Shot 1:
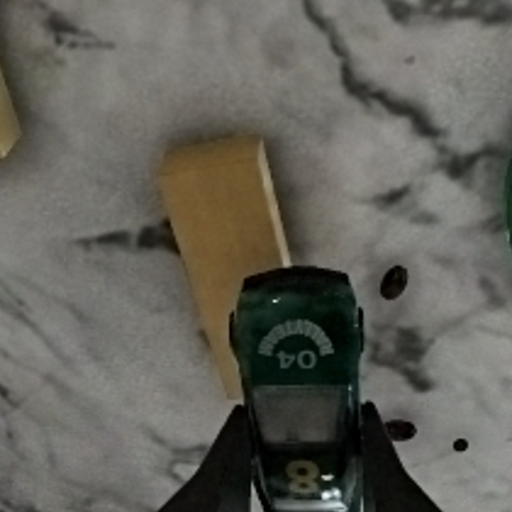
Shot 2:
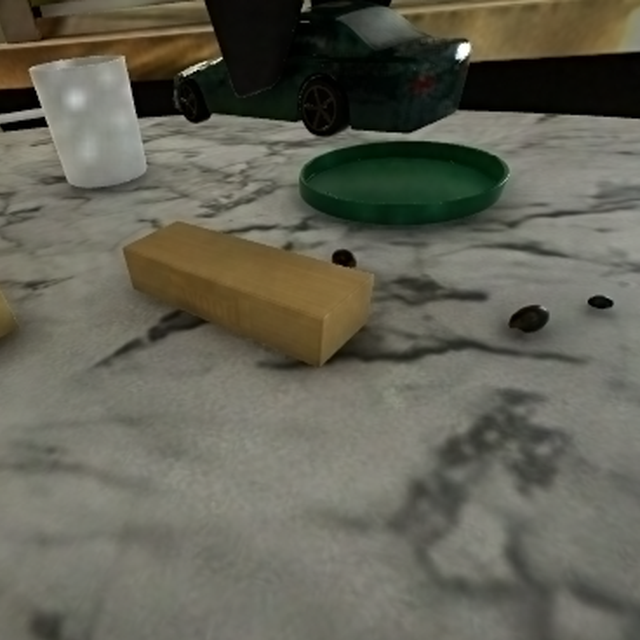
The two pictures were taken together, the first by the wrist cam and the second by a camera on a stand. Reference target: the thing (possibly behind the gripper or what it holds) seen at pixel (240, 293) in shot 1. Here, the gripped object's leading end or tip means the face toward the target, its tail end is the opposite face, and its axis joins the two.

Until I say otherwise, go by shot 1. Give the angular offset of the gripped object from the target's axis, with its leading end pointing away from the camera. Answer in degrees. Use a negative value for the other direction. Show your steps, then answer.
If it were straight, the gripped object would be seen about 42° from end-on
It's seen about 42° from end-on
Its tail end leans 42 - 42 = 0°
Answer: 0
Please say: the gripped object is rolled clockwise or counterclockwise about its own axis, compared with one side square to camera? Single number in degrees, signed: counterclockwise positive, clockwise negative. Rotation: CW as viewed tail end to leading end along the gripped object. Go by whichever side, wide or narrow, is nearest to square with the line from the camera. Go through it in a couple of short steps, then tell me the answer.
Across its leading end, its midline runs from (242, 382) to (364, 377)
Square to the camera, that would run from (242, 378) to (364, 381)
So it's rolled about 5° counterclockwise
Answer: 5
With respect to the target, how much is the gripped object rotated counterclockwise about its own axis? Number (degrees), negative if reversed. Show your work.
Across its leading end, its midline runs from (242, 382) to (364, 377)
Matched to the target, that would run from (243, 387) to (364, 372)
So it's rolled about 6° clockwise
Answer: -6
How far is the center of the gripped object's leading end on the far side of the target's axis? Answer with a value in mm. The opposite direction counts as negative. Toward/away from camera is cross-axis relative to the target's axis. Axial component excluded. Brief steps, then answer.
Shot 1: leading end at (303, 380), target at (240, 293)
Shot 2: leading end at (281, 117), target at (235, 259)
Let g be the gap along the axis, d the offset away from shot 1's camera, and s the offset to the right in shot 1
s ≈ 16.3 mm
In shot 1 it looks 18.2 mm out along the axis: 0.59 g + 0.81 d - 0.06 s = 18.2
In shot 2 it looks 31.3 mm out along the axis: 0.91 g - 0.35 d + 0.23 s = 31.3
Solving: g = 30.8 mm, d = 1.3 mm
Answer: 1.3
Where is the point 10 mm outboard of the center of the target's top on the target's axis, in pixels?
(238, 316)
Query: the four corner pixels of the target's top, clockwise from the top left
(153, 174), (258, 155), (314, 391), (227, 402)
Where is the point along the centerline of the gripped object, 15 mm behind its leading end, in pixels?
(302, 426)
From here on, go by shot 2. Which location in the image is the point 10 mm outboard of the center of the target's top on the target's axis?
(232, 223)
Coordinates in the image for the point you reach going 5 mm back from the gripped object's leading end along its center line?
(281, 92)
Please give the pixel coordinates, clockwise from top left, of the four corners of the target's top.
(119, 247), (177, 219), (377, 273), (323, 320)
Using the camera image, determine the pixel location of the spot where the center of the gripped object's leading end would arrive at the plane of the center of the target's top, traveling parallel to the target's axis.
(281, 242)
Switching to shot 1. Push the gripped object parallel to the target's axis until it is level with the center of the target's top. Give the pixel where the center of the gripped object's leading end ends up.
(303, 299)
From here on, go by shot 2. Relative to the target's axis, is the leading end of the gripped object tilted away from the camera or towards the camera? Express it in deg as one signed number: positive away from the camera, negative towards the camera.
0
